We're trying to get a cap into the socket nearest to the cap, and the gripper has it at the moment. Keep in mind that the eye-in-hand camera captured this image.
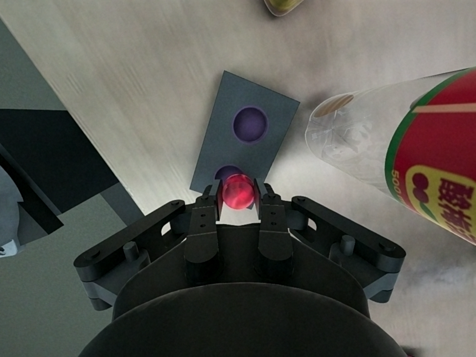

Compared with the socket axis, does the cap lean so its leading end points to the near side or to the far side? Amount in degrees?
0°

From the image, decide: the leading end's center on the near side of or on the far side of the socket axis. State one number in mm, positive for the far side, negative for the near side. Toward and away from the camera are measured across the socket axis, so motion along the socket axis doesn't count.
0.9
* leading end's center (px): (238, 188)
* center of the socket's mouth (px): (229, 180)
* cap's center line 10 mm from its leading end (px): (238, 192)
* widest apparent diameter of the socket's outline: 30 px
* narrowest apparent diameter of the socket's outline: 29 px
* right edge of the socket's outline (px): (245, 181)
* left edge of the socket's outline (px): (214, 179)
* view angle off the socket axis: 21°
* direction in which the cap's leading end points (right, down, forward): [0.01, -0.35, 0.94]
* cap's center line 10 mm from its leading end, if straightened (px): (238, 192)
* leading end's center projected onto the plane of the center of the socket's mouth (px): (238, 181)
